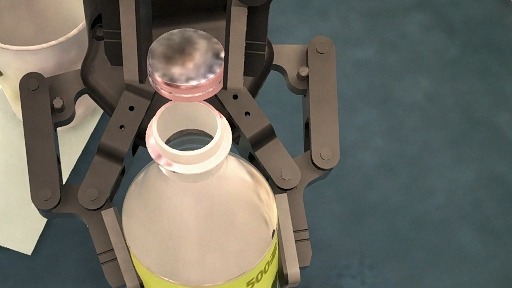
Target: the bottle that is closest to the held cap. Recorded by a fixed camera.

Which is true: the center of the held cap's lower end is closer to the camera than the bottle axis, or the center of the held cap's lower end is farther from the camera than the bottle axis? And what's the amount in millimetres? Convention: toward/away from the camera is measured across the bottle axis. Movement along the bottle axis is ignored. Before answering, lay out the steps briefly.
Lower end at [187, 72], bottle at [187, 125]
Gap along the axis ≈ 10.6 mm
Pushed straight on, it lands at [188, 89]
Its miss has a component of 35.7 px farther from the camera
Scale that way ≈ 2.28 px/mm
Offset = 35.7 / 2.28 = 15.7 mm
=> 15.7 mm farther
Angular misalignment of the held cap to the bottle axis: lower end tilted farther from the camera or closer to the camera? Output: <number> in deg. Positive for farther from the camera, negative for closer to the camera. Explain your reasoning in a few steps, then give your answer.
Lower end at [187, 72]
10 mm back along its center line: [187, 53]
If it were straight, that would be at [187, 54]
The difference has a component of 1.5 px farther from the camera
At about 2.28 px/mm, that's 1.5 / 2.28 = 0.7 mm
Its top leans asin(0.7 / 10) = 4° that way, so its lower end points closer to the camera
=> -4
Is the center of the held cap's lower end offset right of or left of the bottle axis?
Right
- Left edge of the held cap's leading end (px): [147, 73]
